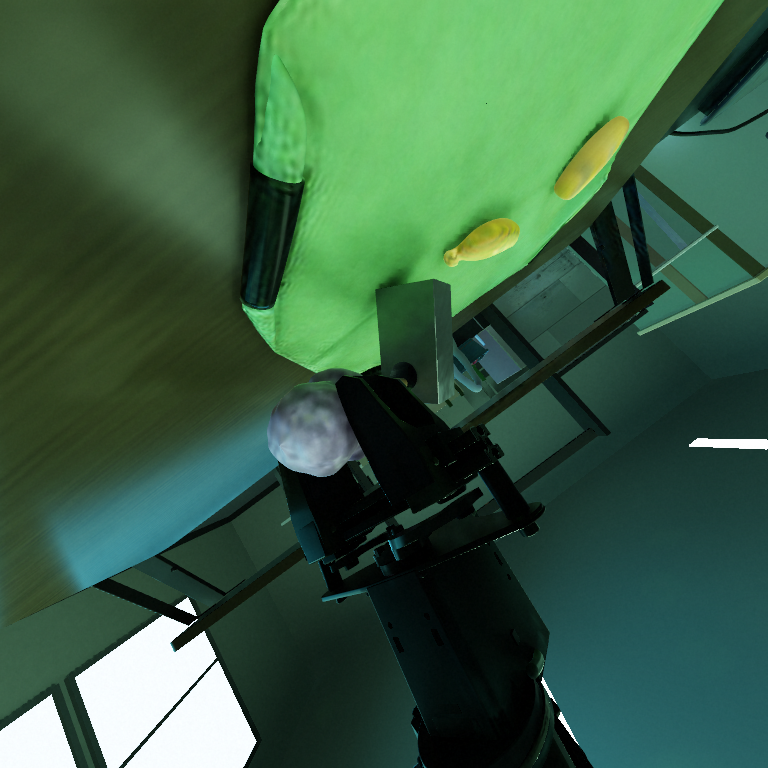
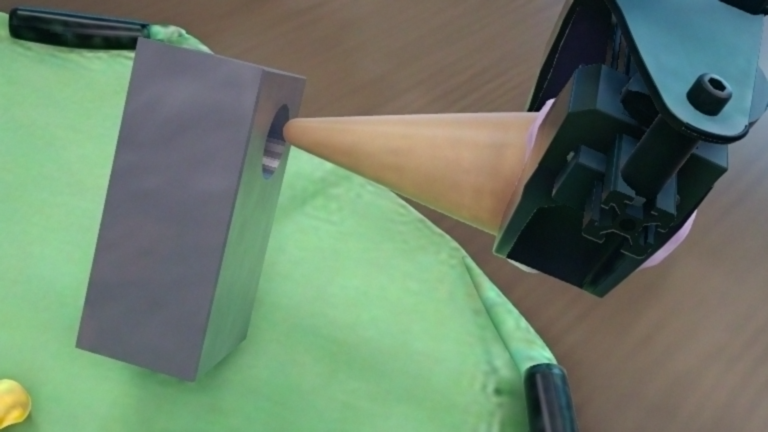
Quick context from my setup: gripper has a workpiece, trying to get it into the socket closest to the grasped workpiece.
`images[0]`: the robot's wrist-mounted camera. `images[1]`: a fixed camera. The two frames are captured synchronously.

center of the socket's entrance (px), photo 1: (403, 376)
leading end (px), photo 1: (404, 382)
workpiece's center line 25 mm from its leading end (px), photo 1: (383, 392)
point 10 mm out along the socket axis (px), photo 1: (395, 379)
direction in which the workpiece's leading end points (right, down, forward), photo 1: [0.51, -0.23, 0.83]
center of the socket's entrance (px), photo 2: (276, 142)
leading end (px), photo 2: (283, 129)
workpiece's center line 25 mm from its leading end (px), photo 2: (388, 151)
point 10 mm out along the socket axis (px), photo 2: (317, 152)
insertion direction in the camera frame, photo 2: [-0.96, -0.26, 0.11]
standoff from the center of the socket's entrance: 1.4 mm
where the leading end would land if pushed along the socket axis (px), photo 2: (277, 128)
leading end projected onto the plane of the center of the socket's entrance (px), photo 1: (405, 382)
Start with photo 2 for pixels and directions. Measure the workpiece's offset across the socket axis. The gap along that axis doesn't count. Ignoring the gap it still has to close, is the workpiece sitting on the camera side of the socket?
Yes
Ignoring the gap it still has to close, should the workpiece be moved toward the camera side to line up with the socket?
No
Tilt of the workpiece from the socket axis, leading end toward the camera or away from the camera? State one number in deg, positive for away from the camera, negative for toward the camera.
+1
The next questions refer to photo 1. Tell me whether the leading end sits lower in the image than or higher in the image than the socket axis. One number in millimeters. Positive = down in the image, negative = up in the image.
+3.5
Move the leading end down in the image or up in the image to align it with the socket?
up
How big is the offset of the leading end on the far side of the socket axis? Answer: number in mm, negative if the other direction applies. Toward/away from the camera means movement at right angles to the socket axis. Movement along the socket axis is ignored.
-0.2
